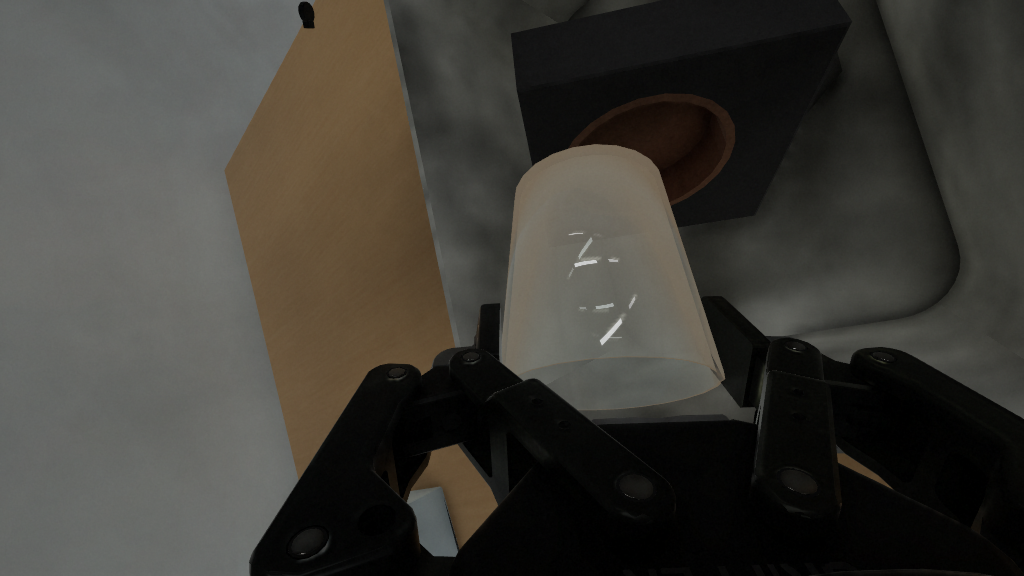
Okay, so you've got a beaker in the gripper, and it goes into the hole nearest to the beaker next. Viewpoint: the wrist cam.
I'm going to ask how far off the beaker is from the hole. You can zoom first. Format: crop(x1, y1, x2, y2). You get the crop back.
crop(370, 110, 790, 530)
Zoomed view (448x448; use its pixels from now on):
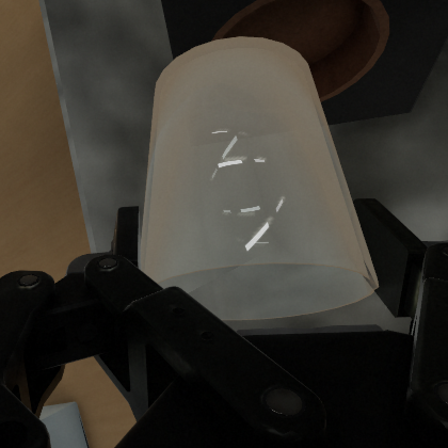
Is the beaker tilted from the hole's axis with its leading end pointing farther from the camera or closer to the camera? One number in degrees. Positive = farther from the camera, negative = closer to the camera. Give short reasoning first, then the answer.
If it were straight, the beaker would be seen about 52° from end-on
It's seen about 53° from end-on
Its rear end leans 53 - 52 = 1° farther from the camera, so its leading end points closer to the camera
=> -1
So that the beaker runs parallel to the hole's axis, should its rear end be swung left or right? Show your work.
Leading end at [231, 92]
50 mm back along its center line: [243, 210]
If it were straight, that would be at [252, 208]
The difference has a component of 9.1 px left
At about 2.96 px/mm, that's 9.1 / 2.96 = 3.1 mm
Its rear end leans asin(3.1 / 50) = 4° that way, so its leading end points right
=> right
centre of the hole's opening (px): [292, 58]
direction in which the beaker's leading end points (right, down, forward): [-0.01, -0.90, 0.44]
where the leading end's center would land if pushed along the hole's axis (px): [227, 71]
